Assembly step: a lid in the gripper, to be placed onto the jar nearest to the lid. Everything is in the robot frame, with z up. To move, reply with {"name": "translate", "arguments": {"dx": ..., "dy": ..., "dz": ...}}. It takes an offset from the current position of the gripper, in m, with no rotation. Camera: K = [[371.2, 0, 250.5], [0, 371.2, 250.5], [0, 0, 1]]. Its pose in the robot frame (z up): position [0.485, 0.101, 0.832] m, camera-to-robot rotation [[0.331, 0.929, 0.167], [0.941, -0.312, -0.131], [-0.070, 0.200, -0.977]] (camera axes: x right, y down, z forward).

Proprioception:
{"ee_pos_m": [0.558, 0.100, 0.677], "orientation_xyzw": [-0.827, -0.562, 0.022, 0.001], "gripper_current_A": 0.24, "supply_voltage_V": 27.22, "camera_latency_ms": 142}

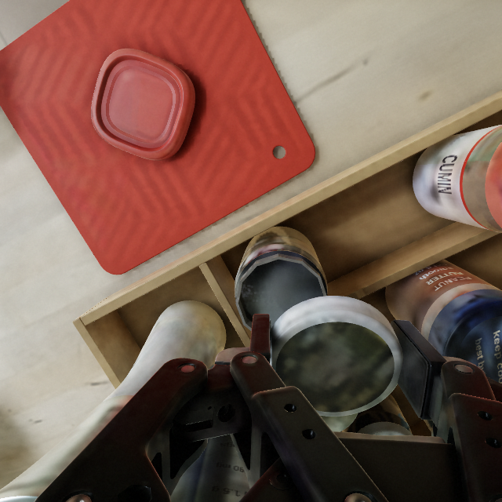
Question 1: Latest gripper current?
0.24 A
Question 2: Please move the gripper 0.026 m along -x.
{"name": "translate", "arguments": {"dx": -0.026, "dy": 0.000, "dz": 0.000}}
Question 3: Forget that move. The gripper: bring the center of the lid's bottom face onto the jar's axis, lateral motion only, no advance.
{"name": "translate", "arguments": {"dx": -0.013, "dy": -0.017, "dz": 0.000}}
